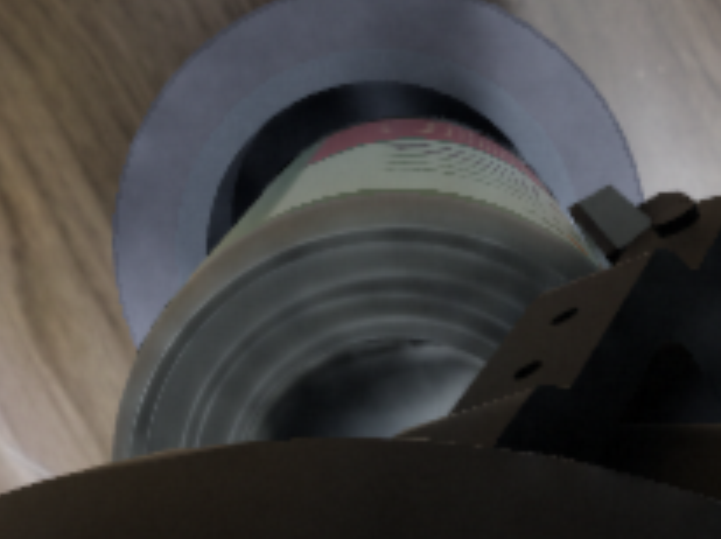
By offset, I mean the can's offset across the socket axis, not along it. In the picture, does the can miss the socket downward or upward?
It misses downward in the picture.
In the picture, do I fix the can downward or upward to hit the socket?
Fix it upward in the picture.
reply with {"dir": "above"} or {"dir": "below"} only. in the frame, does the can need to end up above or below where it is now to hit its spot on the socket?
{"dir": "above"}
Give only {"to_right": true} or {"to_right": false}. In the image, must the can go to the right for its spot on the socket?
{"to_right": false}
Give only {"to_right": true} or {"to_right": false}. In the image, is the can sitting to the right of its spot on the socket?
{"to_right": true}
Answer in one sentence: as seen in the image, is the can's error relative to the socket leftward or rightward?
Its error is rightward.
